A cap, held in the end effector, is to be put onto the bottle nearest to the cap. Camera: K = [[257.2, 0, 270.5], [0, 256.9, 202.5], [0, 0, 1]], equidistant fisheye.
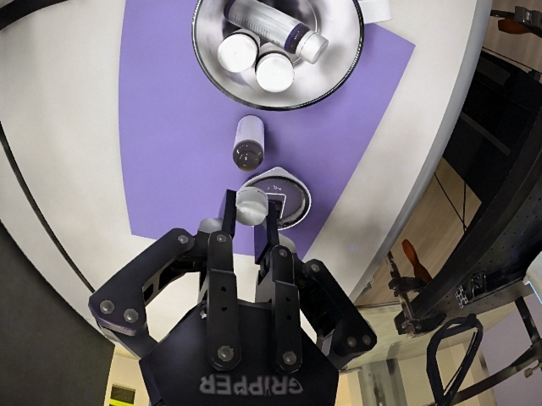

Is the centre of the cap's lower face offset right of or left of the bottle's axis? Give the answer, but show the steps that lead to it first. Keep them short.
Leading end at (250, 199), bottle at (247, 163)
Gap along the axis ≈ 35.1 mm
Pushed straight on, it lands at (252, 168)
Its miss has a component of 4.8 px right
Scale that way ≈ 1.36 px/mm
Offset = 4.8 / 1.36 = 3.5 mm
=> Right
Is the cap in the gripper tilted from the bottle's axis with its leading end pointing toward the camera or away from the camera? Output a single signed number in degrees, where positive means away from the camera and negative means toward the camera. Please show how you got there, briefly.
Leading end at (250, 199)
10 mm back along its center line: (250, 210)
If it were straight, that would be at (250, 210)
The difference has a component of 0.2 px away from the camera
At about 1.2 px/mm, that's 0.2 / 1.2 = 0.2 mm
Its back end leans asin(0.2 / 10) = 1° that way, so its leading end points toward the camera
=> -1
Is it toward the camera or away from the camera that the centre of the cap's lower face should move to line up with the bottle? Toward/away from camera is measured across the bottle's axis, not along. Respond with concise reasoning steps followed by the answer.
Leading end at (250, 199), bottle at (247, 163)
Gap along the axis ≈ 35.1 mm
Pushed straight on, it lands at (252, 168)
Its miss has a component of 5.1 px away from the camera
Scale that way ≈ 1.13 px/mm
Offset = 5.1 / 1.13 = 4.5 mm
=> Toward
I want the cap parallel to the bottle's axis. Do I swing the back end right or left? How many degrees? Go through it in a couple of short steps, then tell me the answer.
Leading end at (250, 199)
10 mm back along its center line: (250, 210)
If it were straight, that would be at (250, 210)
The difference has a component of 0.1 px right
At about 1.65 px/mm, that's 0.1 / 1.65 = 0.1 mm
Its back end leans asin(0.1 / 10) = 1° that way, so its leading end points left
=> Left, 1°
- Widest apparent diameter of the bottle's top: 22 px
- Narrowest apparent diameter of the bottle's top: 18 px
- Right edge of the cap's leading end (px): (267, 200)
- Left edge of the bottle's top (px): (236, 162)
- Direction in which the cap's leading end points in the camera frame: [-0.04, -0.68, 0.73]
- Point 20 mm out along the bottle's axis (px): (246, 179)
